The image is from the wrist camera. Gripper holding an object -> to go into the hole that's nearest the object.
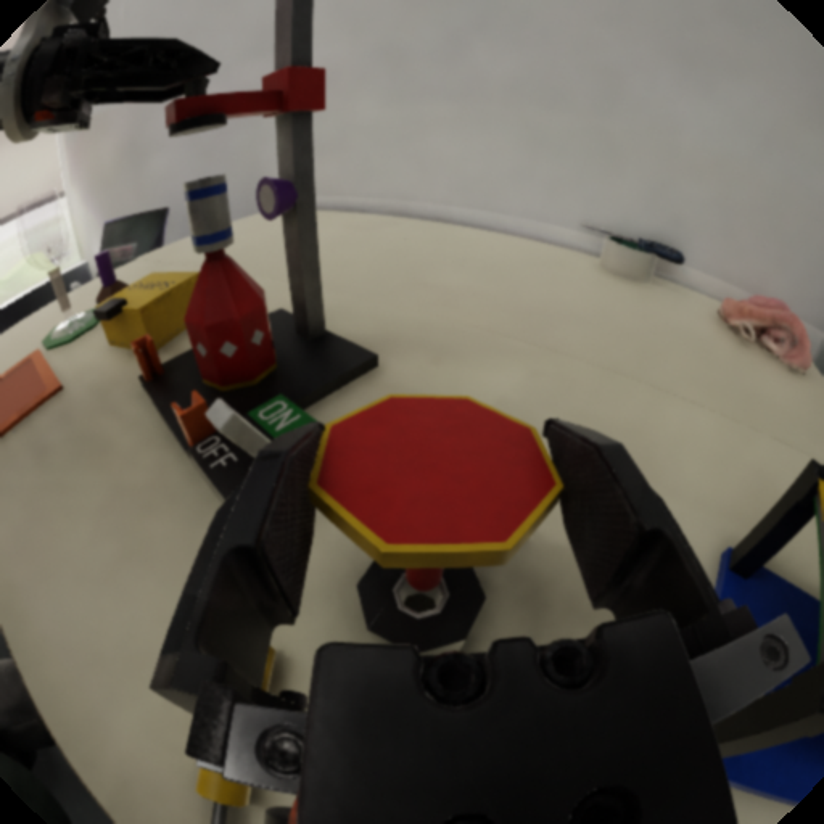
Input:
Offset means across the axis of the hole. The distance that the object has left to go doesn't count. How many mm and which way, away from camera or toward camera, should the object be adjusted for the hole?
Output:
5 mm toward the camera.

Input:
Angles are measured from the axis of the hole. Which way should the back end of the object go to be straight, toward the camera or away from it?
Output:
Toward the camera, by 8°.
